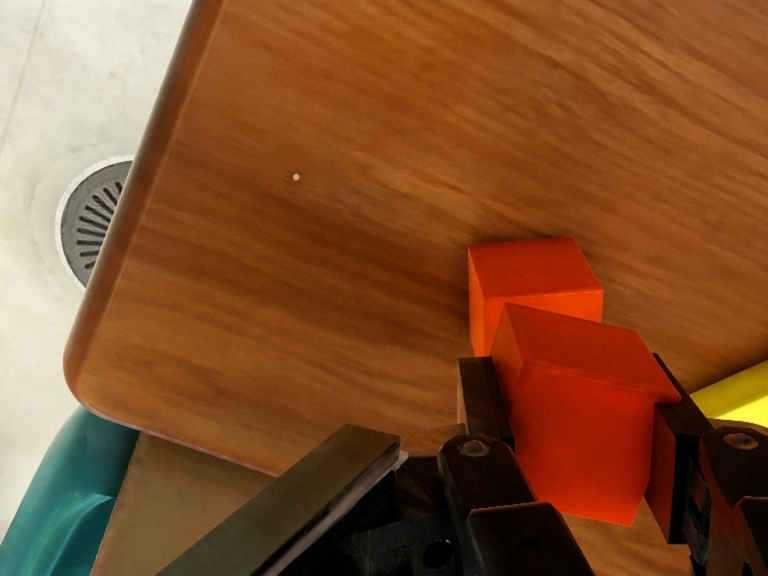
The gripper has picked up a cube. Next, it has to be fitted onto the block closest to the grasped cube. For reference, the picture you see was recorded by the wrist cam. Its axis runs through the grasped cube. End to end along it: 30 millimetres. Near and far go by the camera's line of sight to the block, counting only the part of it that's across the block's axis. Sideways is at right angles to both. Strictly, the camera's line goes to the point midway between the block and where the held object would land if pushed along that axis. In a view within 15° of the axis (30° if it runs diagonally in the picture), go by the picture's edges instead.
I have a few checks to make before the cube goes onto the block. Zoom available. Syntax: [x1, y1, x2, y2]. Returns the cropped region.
[360, 150, 720, 510]
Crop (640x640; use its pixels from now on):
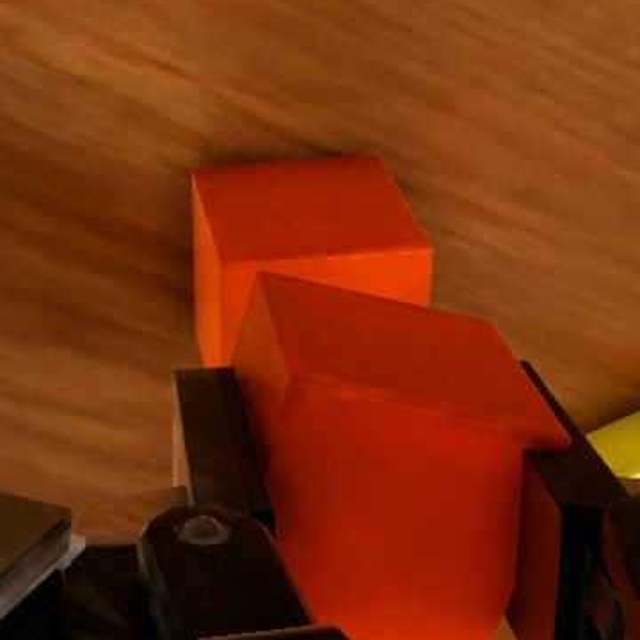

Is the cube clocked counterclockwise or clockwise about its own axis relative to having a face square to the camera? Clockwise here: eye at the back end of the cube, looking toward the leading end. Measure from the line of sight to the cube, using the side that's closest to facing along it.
Clockwise

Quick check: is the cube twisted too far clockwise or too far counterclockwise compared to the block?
clockwise

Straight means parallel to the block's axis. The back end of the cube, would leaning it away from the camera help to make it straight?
Yes

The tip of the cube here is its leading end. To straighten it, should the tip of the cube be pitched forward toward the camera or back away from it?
The tip should be pitched forward toward the camera.

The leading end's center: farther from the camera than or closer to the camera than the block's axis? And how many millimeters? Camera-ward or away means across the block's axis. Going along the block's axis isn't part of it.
Closer, 8.2 mm

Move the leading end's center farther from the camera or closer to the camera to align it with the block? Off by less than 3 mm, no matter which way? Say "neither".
Farther
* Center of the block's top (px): [324, 347]
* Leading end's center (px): [341, 399]
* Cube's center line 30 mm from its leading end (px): [390, 528]
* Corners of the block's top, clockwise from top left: [220, 263], [435, 246], [421, 426], [222, 442]
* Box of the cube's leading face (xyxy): [195, 267, 494, 524]
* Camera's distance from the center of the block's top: 20.3 cm
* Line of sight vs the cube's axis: 28°
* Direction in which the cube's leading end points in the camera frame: [0.03, -0.34, 0.94]
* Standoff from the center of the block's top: 22.8 mm
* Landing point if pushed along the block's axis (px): [303, 303]
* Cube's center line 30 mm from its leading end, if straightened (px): [405, 566]
